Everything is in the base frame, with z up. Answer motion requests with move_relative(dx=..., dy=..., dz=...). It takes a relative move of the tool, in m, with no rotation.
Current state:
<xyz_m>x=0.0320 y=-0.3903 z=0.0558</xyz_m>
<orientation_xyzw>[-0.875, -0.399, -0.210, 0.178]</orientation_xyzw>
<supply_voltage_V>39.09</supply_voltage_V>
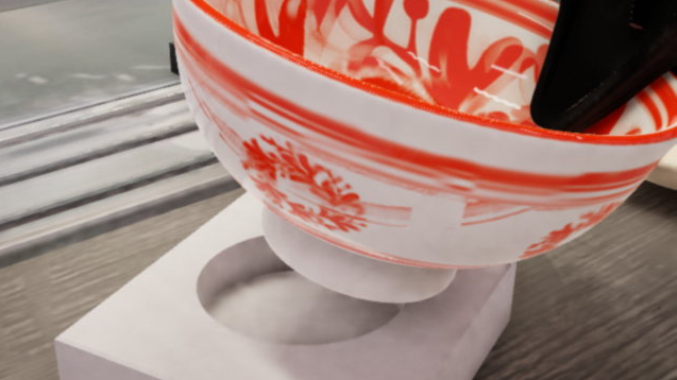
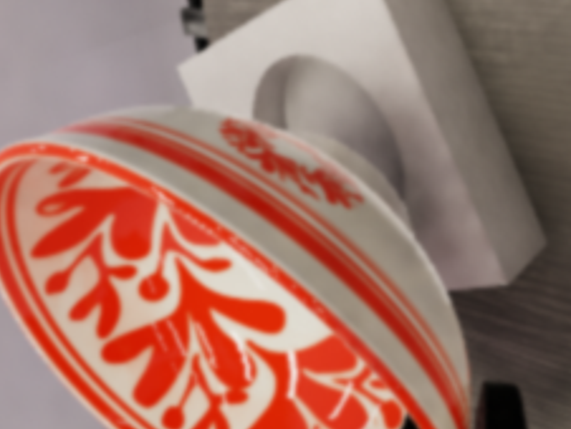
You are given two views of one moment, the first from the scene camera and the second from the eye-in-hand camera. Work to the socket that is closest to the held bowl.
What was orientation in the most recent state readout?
[-0.875, -0.399, -0.210, 0.178]

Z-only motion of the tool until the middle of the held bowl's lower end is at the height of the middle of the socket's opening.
move_relative(dx=0.0000, dy=0.0000, dz=-0.0113)
